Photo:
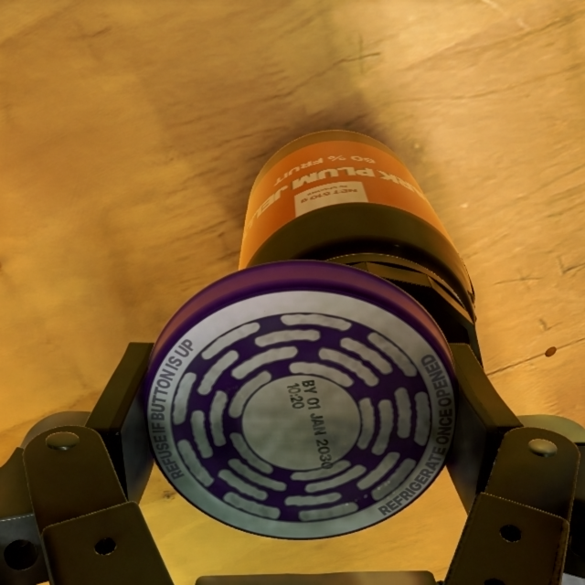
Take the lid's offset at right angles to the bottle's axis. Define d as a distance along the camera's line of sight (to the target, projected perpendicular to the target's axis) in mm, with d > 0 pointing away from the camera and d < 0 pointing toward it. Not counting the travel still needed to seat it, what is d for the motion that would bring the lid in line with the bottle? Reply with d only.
12.1
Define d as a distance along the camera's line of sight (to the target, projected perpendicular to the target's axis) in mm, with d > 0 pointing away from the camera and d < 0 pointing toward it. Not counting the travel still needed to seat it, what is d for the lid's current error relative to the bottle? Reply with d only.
-12.1
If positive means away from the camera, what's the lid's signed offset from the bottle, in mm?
-12.1 mm
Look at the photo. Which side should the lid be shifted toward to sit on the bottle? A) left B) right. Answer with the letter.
B
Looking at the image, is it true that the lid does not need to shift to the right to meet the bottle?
No
